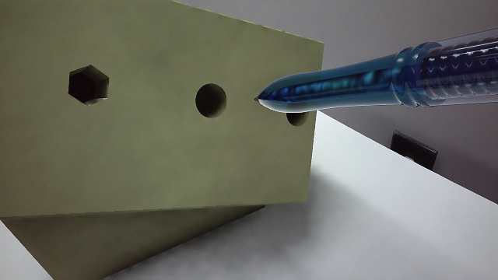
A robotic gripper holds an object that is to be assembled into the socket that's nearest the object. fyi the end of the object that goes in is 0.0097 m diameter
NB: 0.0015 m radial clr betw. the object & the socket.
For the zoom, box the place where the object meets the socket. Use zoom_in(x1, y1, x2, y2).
zoom_in(160, 20, 350, 210)
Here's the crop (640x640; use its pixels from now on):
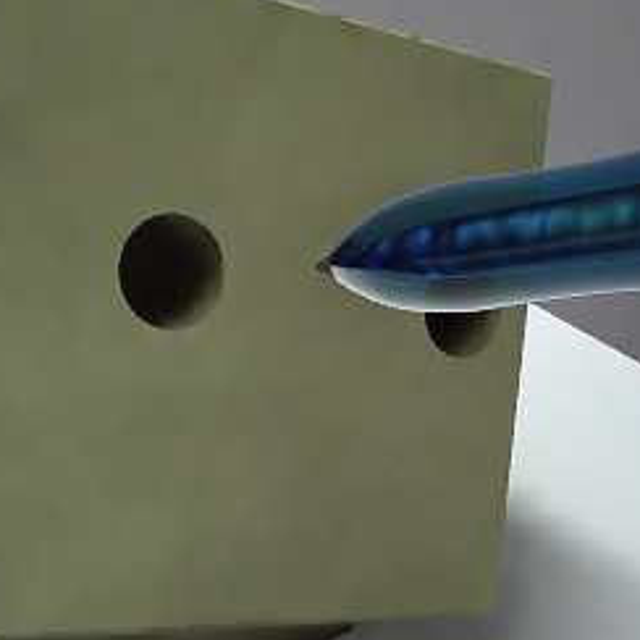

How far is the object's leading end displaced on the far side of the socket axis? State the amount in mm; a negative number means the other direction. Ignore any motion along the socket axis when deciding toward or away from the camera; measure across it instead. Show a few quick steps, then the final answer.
Leading end at [317, 267], socket at [173, 272]
Gap along the axis ≈ 27.3 mm
Pushed straight in, it lands at [185, 267]
Its miss has a component of 12.7 px further from the camera
Scale that way ≈ 8.25 px/mm
Offset = 12.7 / 8.25 = 1.5 mm
=> 1.5

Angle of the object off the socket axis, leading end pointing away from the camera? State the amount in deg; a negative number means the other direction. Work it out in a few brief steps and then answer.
Leading end at [317, 267]
30 mm back along its center line: [547, 234]
If it were straight, that would be at [553, 265]
The difference has a component of 6.0 px nearer to the camera
At about 10.97 px/mm, that's 6.0 / 10.97 = 0.5 mm
Its rear end leans asin(0.5 / 30) = 1° that way, so its leading end points further from the camera
=> 1

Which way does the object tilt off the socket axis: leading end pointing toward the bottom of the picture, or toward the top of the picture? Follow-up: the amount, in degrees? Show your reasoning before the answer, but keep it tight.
Leading end at [317, 267]
30 mm back along its center line: [547, 234]
If it were straight, that would be at [553, 265]
The difference has a component of 30.8 px toward the top of the picture
At about 14.92 px/mm, that's 30.8 / 14.92 = 2.1 mm
Its rear end leans asin(2.1 / 30) = 4° that way, so its leading end points toward the bottom of the picture
=> Down, 4°

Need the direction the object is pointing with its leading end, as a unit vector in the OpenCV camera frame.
[-0.50, -0.03, 0.86]

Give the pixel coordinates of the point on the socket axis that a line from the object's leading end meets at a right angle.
[302, 272]

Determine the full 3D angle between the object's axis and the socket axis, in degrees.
4°
